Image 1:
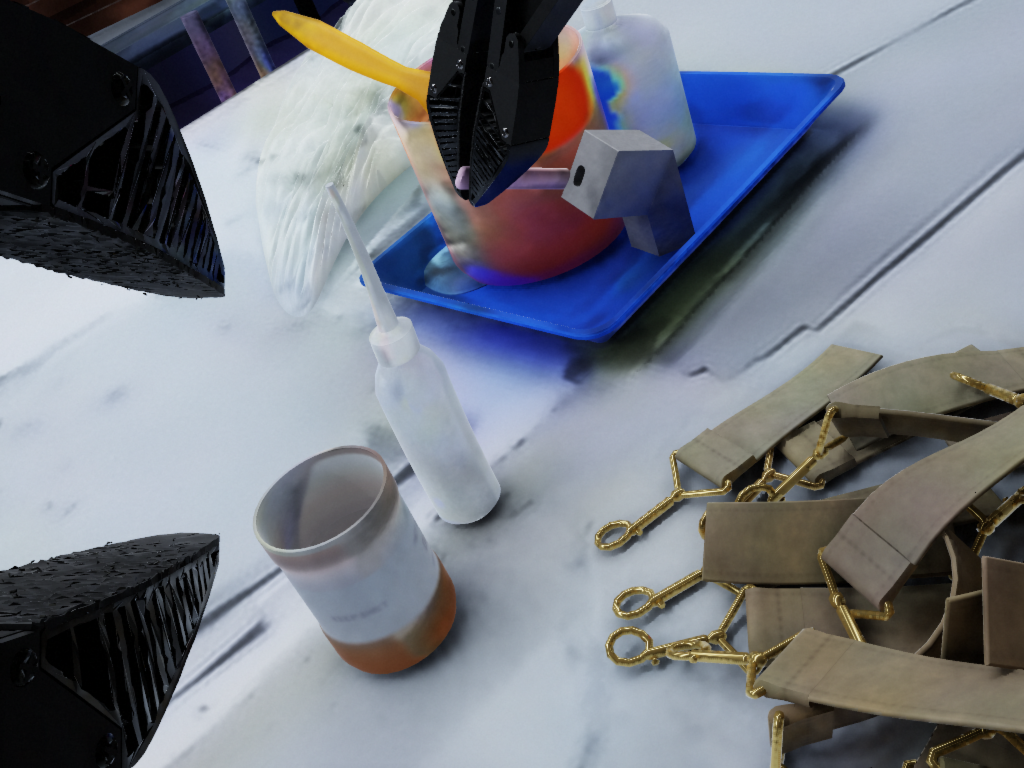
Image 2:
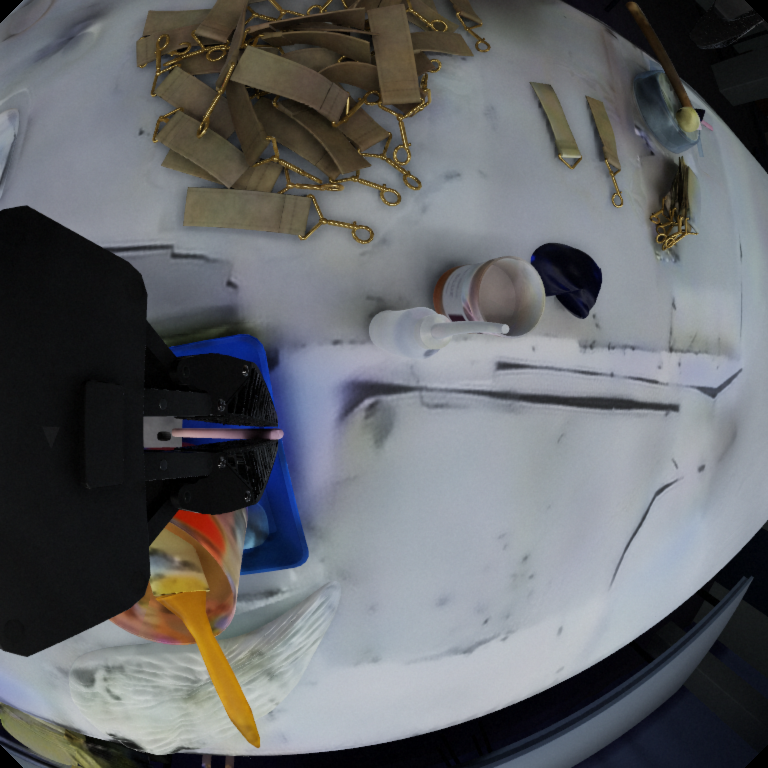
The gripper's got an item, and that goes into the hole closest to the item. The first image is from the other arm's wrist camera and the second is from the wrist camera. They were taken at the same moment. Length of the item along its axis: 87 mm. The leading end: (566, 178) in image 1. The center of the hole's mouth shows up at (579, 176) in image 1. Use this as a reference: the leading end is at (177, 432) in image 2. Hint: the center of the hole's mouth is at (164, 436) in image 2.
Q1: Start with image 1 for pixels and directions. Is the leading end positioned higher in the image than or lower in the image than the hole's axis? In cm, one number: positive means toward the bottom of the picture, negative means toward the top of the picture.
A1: 0.1
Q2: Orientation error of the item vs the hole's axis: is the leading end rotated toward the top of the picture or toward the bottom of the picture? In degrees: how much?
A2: down, 2 degrees
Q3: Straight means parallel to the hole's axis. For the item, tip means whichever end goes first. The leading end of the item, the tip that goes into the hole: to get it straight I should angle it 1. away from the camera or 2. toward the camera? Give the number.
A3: 2
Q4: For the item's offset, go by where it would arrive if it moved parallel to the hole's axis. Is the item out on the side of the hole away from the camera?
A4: No
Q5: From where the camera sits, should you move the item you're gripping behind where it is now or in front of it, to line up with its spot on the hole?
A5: Behind
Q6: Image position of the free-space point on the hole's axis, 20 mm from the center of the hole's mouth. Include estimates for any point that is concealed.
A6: (556, 177)
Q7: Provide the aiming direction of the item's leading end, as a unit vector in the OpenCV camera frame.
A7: [0.67, -0.14, 0.73]
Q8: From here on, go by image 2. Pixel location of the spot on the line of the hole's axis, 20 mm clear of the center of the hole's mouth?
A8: (182, 437)
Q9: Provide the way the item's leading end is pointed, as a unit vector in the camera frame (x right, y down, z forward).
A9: [-0.94, 0.07, 0.34]
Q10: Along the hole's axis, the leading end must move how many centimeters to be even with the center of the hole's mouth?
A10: 1.5 cm
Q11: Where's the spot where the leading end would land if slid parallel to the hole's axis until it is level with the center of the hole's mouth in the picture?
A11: (163, 431)
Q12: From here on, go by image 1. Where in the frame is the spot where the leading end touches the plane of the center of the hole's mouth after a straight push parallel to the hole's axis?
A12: (583, 178)
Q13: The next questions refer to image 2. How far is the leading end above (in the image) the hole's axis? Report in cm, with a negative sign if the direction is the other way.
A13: 0.3
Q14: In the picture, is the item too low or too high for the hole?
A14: It's too high in the picture.
